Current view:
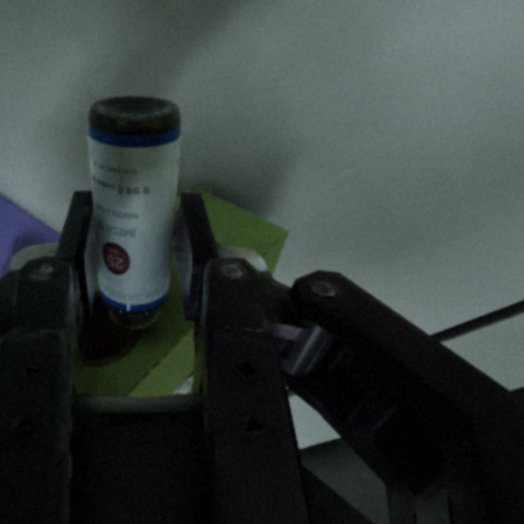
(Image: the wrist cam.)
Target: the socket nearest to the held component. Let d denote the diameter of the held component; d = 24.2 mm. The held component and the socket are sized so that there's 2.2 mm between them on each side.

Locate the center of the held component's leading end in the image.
(134,311)
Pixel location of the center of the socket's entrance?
(95,326)
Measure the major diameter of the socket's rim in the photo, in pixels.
78 px
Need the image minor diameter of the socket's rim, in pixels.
62 px
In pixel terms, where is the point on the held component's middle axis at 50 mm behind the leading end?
(134,181)
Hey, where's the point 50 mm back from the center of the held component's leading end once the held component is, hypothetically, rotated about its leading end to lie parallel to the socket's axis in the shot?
(130,195)
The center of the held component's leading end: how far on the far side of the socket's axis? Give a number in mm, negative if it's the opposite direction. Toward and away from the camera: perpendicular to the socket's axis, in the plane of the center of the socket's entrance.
1.5
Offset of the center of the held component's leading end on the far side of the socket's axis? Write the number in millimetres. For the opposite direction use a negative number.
1.5
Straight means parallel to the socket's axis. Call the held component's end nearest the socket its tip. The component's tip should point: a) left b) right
b
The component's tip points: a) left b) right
a
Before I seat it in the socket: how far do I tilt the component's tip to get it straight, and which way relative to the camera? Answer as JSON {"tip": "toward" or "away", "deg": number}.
{"tip": "away", "deg": 9}
